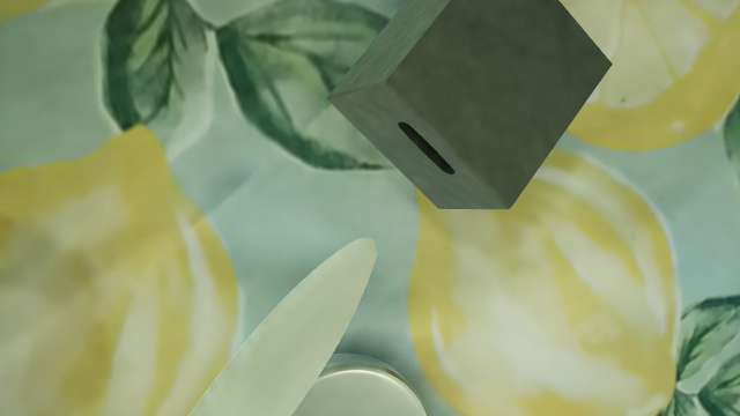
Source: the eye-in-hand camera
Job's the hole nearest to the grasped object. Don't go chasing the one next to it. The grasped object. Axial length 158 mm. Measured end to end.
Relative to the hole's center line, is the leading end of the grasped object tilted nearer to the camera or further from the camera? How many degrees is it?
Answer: further, 12°
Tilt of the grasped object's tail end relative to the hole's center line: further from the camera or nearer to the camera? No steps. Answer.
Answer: nearer
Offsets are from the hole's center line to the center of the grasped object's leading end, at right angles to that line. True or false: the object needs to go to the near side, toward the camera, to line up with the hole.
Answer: False
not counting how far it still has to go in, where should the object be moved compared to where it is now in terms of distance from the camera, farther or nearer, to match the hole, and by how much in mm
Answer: farther, 3.0 mm
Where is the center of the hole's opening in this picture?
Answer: x=426, y=148
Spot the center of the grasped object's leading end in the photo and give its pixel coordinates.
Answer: x=371, y=240
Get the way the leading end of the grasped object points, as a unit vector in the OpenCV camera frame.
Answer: [0.53, -0.69, 0.48]
